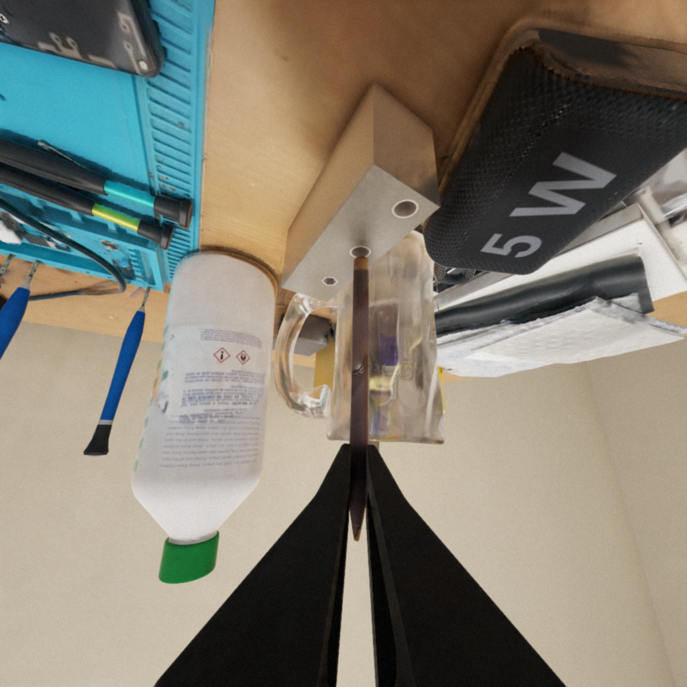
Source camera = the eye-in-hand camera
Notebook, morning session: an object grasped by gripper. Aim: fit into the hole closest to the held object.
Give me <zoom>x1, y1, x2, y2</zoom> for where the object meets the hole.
<zoom>310, 200, 410, 300</zoom>
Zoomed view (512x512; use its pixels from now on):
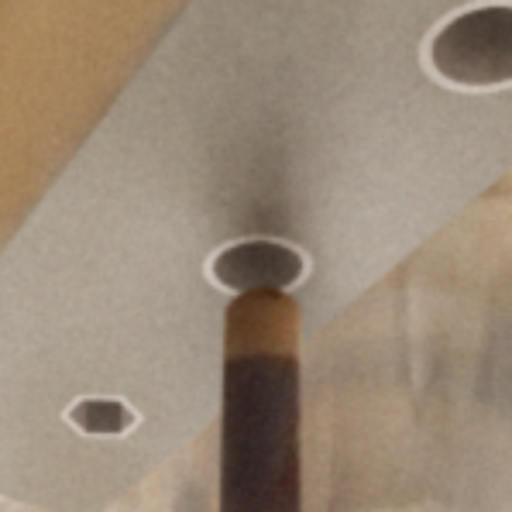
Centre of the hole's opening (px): (257, 267)
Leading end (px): (262, 303)
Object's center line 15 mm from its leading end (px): (260, 424)
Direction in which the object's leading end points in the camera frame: [0.04, -0.92, 0.39]
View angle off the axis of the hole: 52 degrees
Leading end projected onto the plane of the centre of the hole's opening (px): (262, 294)
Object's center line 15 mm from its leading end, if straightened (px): (260, 429)
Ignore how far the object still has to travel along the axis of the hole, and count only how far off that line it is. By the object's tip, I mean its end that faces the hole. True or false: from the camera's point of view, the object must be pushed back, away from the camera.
False
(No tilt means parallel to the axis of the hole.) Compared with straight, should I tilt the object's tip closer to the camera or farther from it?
Closer to the camera.
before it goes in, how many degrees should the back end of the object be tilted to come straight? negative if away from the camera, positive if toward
-3°
